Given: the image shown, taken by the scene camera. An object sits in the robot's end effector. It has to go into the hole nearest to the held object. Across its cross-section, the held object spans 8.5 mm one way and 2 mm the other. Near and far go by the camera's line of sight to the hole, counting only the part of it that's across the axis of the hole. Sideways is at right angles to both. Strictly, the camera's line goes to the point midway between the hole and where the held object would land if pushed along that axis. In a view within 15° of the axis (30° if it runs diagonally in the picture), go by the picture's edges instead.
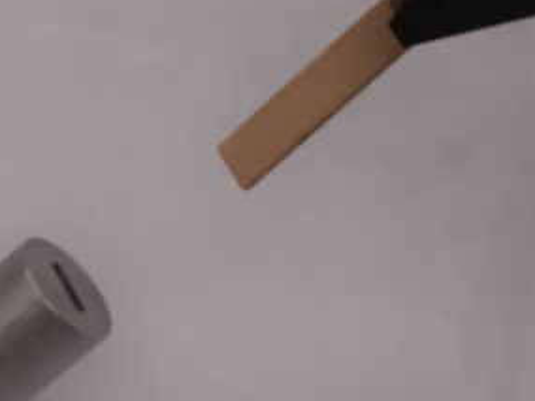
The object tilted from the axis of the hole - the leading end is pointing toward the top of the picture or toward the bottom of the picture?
Down
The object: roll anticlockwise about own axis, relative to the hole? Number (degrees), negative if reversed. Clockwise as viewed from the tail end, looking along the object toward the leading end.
2
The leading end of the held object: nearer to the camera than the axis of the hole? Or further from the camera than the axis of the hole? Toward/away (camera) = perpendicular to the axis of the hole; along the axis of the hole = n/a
Further
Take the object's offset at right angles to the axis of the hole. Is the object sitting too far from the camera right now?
Yes
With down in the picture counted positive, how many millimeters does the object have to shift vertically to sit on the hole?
-2.2 mm
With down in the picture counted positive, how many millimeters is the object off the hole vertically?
2.2 mm
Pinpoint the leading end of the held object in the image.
[230, 170]
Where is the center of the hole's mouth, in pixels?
[68, 287]
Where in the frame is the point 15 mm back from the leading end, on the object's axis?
[304, 104]
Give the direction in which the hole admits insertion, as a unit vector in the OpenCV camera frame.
[-0.69, 0.58, 0.44]
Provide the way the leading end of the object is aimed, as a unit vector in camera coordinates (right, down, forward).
[-0.65, 0.58, 0.48]
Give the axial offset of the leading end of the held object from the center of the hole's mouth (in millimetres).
29.5
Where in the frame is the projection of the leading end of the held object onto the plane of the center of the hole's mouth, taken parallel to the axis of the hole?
[86, 291]
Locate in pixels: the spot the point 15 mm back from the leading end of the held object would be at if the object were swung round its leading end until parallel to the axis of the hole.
[307, 105]
